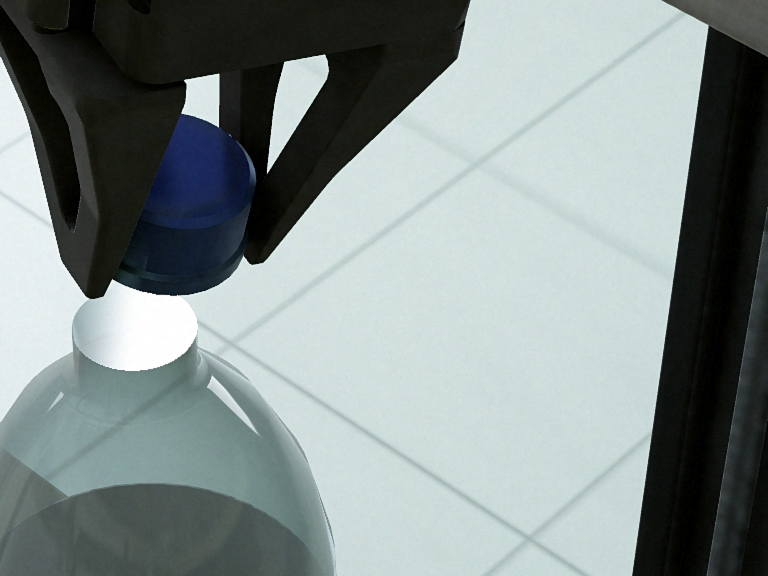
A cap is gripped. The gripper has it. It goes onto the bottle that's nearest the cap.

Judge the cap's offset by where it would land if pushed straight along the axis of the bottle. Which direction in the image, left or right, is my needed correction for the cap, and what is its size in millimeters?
Left, 6.0 mm
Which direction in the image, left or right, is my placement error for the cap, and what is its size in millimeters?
Right, 6.0 mm
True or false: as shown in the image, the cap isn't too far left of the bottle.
True
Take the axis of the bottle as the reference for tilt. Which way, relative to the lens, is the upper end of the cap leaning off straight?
Toward the lens
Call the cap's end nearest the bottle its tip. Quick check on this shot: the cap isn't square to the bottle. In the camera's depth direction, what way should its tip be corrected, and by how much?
Toward the camera, 4°
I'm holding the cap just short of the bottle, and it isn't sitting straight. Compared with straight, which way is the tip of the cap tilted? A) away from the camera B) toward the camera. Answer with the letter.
A
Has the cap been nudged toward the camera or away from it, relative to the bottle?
Away from it
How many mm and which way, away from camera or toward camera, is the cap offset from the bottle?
10.5 mm away from the camera.
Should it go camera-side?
Yes.
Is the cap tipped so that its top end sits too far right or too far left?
right
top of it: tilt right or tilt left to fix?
left
